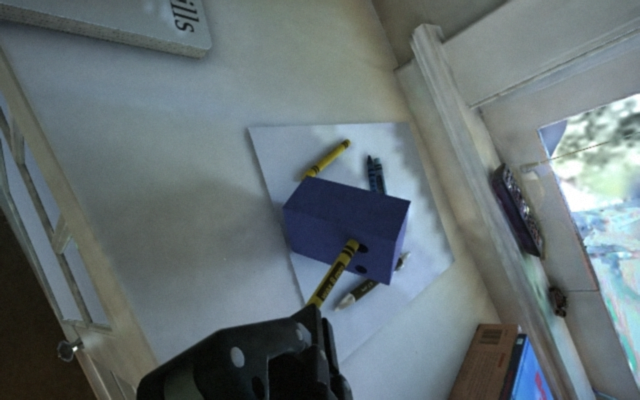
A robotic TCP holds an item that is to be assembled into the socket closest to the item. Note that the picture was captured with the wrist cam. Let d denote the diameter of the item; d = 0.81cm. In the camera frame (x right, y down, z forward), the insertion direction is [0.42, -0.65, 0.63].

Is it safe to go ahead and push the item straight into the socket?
Not yet. Swing the item's tail end 6° right and 5° closer to the camera, pivoting on its leading end. Shift the item 6 mm right and 3 mm farther from the camera. Then guide it straight in.
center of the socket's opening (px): (361, 248)
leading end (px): (354, 242)
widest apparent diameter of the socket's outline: 14 px
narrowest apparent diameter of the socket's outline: 8 px
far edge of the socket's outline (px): (359, 251)
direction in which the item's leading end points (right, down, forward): [0.53, -0.65, 0.54]
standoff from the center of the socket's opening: 1 mm
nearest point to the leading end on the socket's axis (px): (361, 249)
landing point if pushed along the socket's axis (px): (354, 242)
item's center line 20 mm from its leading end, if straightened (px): (343, 265)
